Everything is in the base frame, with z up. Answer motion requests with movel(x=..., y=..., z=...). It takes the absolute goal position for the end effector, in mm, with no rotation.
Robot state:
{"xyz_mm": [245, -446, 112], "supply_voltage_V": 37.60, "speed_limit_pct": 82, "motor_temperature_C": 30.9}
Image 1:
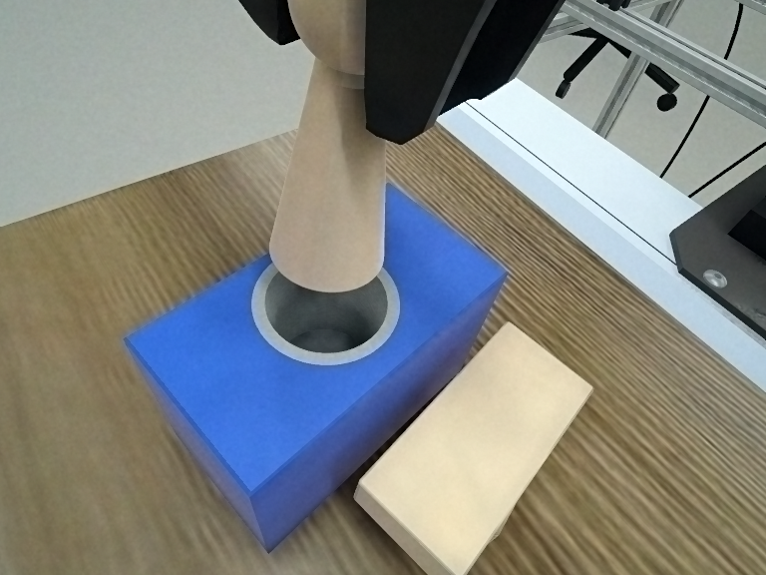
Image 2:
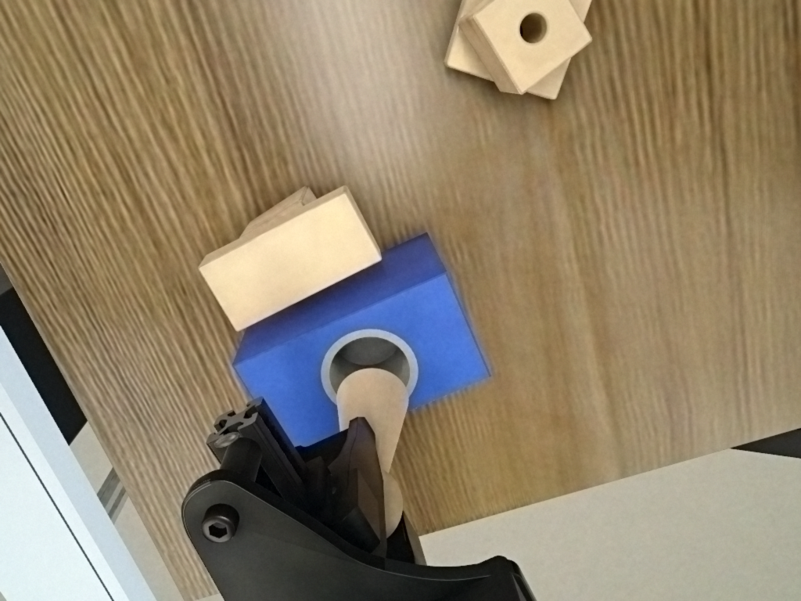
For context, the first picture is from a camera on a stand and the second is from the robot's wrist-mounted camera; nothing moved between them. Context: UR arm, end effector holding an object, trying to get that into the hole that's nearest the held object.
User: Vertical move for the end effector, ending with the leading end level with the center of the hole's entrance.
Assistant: movel(x=245, y=-446, z=95)

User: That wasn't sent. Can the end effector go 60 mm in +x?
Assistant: movel(x=305, y=-446, z=112)
